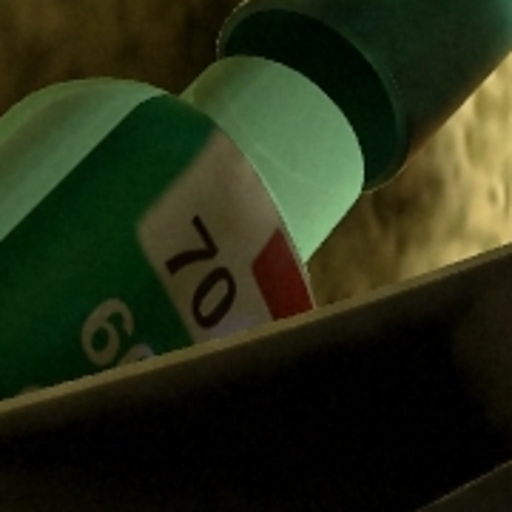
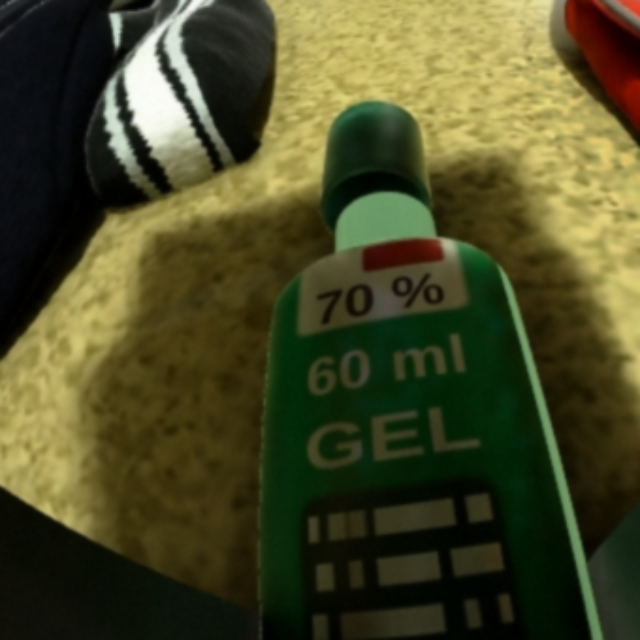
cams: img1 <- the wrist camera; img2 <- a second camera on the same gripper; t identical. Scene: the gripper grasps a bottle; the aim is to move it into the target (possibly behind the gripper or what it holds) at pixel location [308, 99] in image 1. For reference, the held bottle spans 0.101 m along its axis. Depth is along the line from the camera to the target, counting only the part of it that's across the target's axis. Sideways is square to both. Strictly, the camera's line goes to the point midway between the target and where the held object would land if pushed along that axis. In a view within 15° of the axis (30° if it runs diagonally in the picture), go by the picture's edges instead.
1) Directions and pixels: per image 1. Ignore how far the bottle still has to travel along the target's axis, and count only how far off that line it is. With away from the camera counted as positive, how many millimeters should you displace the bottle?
-1.9 mm

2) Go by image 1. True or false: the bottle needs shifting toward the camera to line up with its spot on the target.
True

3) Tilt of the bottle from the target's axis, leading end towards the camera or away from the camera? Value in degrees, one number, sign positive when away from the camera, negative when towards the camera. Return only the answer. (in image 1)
1

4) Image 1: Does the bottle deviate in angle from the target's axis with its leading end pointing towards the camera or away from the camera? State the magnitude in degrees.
1° away
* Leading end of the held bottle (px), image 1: (276, 139)
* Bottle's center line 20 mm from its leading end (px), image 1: (161, 267)
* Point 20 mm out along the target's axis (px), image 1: (186, 215)
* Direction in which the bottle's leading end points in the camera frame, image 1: [0.53, -0.49, 0.69]
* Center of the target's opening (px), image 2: (375, 211)
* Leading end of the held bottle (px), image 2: (385, 231)
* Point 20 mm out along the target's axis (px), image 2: (377, 290)
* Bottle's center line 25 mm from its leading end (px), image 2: (394, 336)
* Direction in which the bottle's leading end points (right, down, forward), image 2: [-0.12, -0.73, 0.67]
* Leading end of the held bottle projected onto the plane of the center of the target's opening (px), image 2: (384, 214)
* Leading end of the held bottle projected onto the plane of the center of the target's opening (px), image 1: (303, 112)

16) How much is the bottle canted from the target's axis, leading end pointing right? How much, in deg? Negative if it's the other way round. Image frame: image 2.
-2

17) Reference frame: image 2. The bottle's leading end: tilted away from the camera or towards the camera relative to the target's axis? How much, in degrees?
3° away
